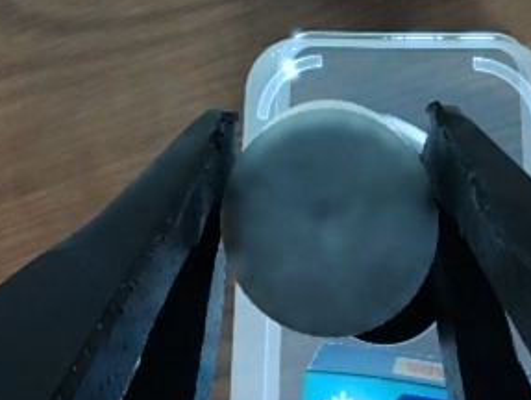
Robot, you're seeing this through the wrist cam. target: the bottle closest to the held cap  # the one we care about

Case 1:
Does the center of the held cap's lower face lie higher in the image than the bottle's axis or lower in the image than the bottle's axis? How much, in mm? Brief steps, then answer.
Leading end at (329, 196), bottle at (378, 265)
Gap along the axis ≈ 7.0 mm
Pushed straight on, it lands at (334, 189)
Its miss has a component of 74.8 px toward the top of the picture
Scale that way ≈ 6.29 px/mm
Offset = 74.8 / 6.29 = 11.9 mm
Answer: higher, 11.9 mm
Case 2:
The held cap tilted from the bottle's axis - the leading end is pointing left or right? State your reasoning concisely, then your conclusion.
Leading end at (329, 196)
10 mm back along its center line: (328, 212)
If it were straight, that would be at (318, 209)
The difference has a component of 9.8 px right
At about 6.89 px/mm, that's 9.8 / 6.89 = 1.4 mm
Its rear end leans asin(1.4 / 10) = 8° that way, so its leading end points left
Answer: left
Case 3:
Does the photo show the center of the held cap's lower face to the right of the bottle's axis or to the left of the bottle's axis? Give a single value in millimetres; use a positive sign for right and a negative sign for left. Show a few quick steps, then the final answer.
Leading end at (329, 196), bottle at (378, 265)
Gap along the axis ≈ 7.0 mm
Pushed straight on, it lands at (334, 189)
Its miss has a component of 42.1 px left
Scale that way ≈ 5.9 px/mm
Offset = 42.1 / 5.9 = 7.1 mm
Answer: -7.1
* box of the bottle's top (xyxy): [304, 187, 455, 348]
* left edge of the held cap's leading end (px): (234, 196)
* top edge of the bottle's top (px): (376, 186)
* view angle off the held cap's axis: 12 degrees
